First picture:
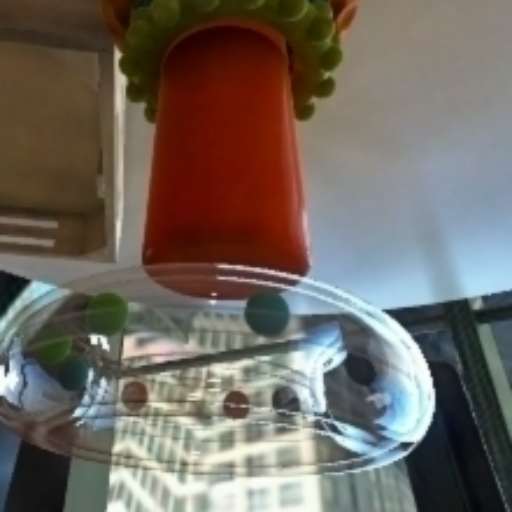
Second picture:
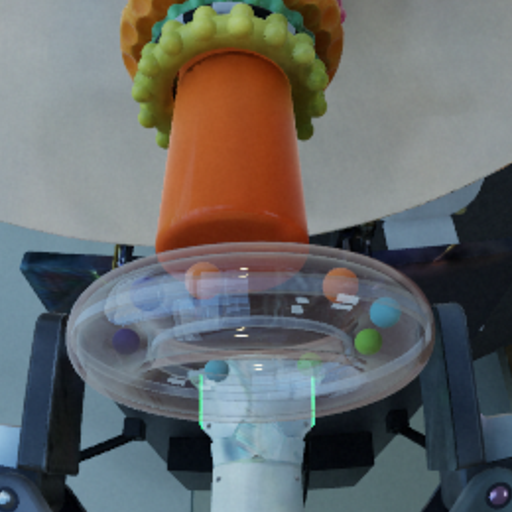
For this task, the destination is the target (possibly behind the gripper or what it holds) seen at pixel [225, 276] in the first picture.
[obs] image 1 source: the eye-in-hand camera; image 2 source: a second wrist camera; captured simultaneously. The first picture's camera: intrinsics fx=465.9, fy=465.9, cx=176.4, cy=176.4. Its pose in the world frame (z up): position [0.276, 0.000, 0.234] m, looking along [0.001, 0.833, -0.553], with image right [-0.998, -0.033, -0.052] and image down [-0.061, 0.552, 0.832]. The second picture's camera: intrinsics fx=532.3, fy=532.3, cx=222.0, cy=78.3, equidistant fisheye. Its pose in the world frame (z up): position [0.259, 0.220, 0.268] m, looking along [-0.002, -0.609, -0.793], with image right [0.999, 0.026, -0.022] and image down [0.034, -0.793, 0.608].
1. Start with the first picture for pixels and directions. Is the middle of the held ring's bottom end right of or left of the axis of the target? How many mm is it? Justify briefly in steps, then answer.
Leading end at (204, 338), target at (225, 276)
Gap along the axis ≈ 14.5 mm
Pushed straight on, it lands at (206, 275)
Its miss has a component of 19.5 px left
Scale that way ≈ 4.28 px/mm
Offset = 19.5 / 4.28 = 4.6 mm
Answer: Left, 4.6 mm
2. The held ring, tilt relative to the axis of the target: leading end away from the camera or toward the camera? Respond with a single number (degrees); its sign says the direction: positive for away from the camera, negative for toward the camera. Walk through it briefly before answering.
If it were straight, the held ring would be seen about 75° from end-on
It's seen about 71° from end-on
Its rear end leans 75 - 71 = 4° toward the camera, so its leading end points away from the camera
Answer: 4
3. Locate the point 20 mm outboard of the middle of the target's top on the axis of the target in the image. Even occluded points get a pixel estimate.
(226, 367)
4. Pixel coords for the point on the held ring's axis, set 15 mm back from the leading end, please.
(203, 414)
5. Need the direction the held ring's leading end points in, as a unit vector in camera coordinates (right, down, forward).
[0.06, -0.78, 0.62]
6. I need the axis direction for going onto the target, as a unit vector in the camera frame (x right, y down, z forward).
[0.05, -0.83, 0.55]
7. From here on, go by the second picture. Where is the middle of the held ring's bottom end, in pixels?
(250, 311)
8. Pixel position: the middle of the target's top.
(232, 261)
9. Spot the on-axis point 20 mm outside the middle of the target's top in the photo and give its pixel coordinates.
(231, 331)
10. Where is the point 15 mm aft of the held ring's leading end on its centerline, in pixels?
(251, 370)
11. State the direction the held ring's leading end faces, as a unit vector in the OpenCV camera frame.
[0.01, -0.67, 0.74]
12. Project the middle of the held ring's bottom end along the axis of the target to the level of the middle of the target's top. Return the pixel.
(249, 262)
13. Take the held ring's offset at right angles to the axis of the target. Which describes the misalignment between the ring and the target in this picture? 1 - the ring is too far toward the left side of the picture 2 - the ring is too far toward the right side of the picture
2
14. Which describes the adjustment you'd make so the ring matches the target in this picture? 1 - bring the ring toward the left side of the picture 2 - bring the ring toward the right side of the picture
1
